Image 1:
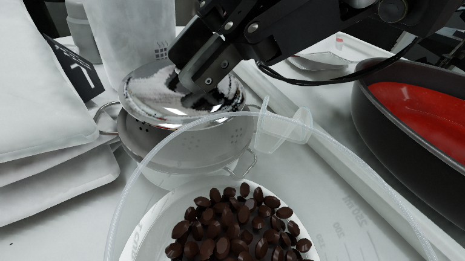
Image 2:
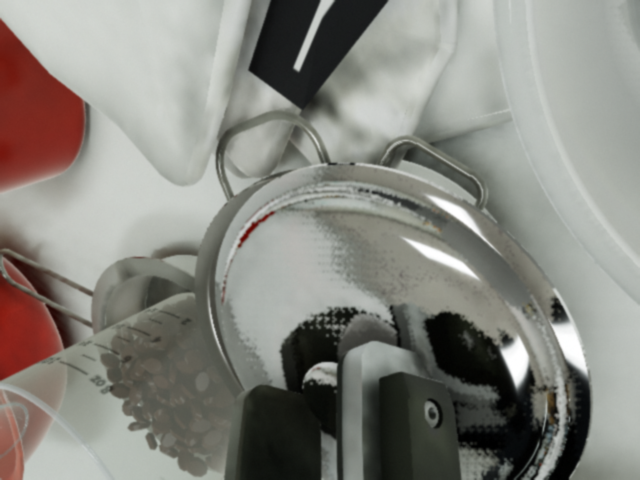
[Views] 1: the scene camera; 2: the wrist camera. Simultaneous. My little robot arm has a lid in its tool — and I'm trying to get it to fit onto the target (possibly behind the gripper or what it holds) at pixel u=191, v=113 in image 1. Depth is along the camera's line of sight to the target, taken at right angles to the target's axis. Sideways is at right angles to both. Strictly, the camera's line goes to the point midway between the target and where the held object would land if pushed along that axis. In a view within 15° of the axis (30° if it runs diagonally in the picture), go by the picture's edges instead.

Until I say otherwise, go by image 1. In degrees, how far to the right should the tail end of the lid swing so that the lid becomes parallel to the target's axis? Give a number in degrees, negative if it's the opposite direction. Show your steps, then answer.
Leading end at x=187, y=88
10 mm back along its center line: x=186, y=77
If it were straight, that would be at x=186, y=77
The difference has a component of 0.1 px to the left
At about 1.34 px/mm, that's 0.1 / 1.34 = 0.1 mm
Its tail end leans asin(0.1 / 10) = 1° that way, so its leading end points to the right
=> +1
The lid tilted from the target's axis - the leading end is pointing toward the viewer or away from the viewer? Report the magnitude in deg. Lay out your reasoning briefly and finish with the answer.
Leading end at x=187, y=88
10 mm back along its center line: x=186, y=77
If it were straight, that would be at x=186, y=77
The difference has a component of 0.1 px toward the viewer
At about 0.64 px/mm, that's 0.1 / 0.64 = 0.2 mm
Its tail end leans asin(0.2 / 10) = 1° that way, so its leading end points away from the viewer
=> away, 1°
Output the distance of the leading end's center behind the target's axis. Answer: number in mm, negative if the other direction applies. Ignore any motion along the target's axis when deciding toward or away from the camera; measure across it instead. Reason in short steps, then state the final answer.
Image 1: leading end at x=187, y=88, target at x=191, y=113
Image 2: leading end at x=371, y=358, target at x=331, y=350
Let g be the gap along the axis, d the offset away from image 1's camera, and s the offset to the right in image 1
s ≈ -3.1 mm
In image 1 it looks 20.2 mm out along the axis: 0.78 g + 0.63 d + 0.01 s = 20.2
In image 2 it looks -5.3 mm out along the axis: 0.71 g - 0.58 d + 0.38 s = -5.3
Solving: g = 10.2 mm, d = 19.5 mm
=> +19.5
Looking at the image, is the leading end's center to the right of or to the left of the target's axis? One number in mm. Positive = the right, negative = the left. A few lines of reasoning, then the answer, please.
Leading end at x=187, y=88, target at x=191, y=113
Gap along the axis ≈ 10.2 mm
Pushed straight on, it lands at x=187, y=99
Its miss has a component of 3.9 px to the left
Scale that way ≈ 1.27 px/mm
Offset = 3.9 / 1.27 = 3.1 mm
=> -3.1
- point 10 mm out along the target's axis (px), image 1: x=191, y=103
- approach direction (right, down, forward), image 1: [-0.16, 0.72, 0.68]
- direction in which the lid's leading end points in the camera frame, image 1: [-0.16, 0.70, 0.69]
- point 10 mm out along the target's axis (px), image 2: x=313, y=369
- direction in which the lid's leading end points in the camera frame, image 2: [0.53, -0.37, 0.76]
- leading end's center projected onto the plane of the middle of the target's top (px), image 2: x=389, y=336
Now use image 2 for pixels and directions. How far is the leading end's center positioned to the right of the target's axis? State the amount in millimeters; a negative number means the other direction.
+8.9
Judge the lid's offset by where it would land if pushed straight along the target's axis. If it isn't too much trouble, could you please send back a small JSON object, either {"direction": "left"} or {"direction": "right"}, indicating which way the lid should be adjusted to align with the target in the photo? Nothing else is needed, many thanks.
{"direction": "left"}
